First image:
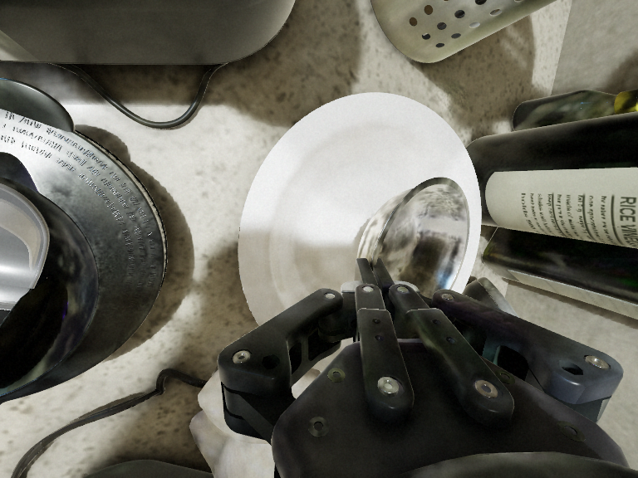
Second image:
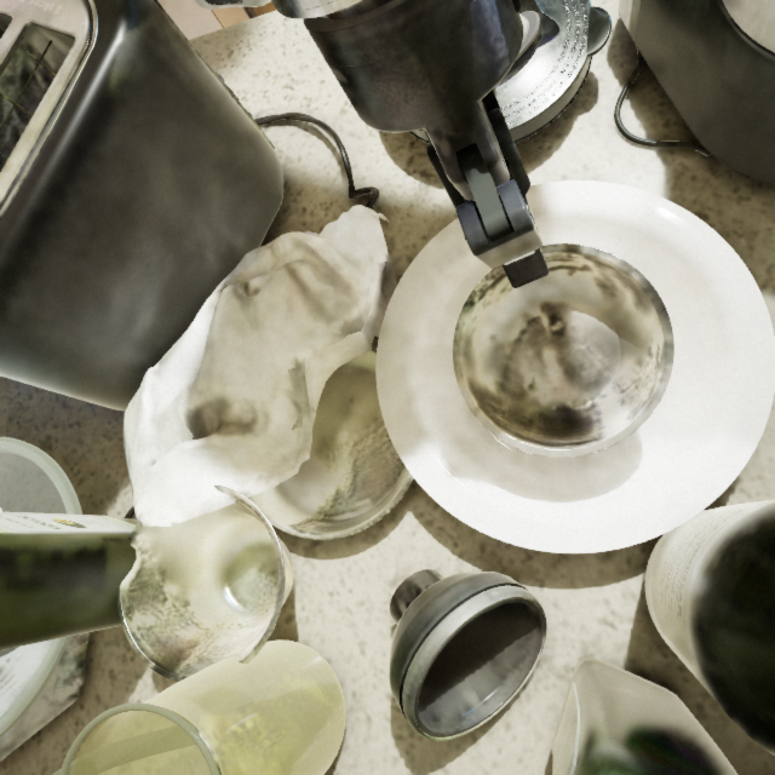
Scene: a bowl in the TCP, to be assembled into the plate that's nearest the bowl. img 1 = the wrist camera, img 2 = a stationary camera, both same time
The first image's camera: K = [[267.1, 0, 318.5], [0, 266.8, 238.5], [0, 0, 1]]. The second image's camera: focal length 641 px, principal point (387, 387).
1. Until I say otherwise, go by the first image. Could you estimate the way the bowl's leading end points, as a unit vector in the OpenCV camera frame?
[-0.58, -0.26, 0.77]
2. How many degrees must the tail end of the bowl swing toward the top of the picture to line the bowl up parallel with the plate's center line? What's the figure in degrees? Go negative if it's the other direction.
+0.8
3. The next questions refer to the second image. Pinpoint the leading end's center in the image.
(560, 352)
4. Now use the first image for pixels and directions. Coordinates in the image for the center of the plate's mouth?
(383, 245)
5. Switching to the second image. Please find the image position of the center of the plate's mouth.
(560, 355)
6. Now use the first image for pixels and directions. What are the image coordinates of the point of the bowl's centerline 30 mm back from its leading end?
(424, 260)
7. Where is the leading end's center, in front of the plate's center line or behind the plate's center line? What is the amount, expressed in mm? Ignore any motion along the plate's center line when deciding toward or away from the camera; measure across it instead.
behind, 0.8 mm
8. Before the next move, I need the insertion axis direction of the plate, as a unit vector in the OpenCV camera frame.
[-0.39, -0.19, 0.90]
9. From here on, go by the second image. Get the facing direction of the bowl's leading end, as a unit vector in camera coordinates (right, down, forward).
[0.30, -0.03, 0.95]
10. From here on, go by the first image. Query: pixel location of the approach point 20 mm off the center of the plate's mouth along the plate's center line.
(399, 251)
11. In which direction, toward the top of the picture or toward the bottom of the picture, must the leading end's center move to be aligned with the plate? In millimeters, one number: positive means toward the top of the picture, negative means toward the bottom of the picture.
-0.4
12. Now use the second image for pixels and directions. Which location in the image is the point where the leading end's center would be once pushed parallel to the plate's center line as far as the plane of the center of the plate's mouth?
(560, 356)
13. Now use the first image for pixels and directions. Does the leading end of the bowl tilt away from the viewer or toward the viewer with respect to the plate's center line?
toward
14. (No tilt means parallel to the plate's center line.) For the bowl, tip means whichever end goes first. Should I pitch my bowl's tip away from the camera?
Yes.
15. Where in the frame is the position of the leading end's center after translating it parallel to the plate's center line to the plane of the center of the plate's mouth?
(384, 245)
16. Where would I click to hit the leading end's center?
(391, 247)
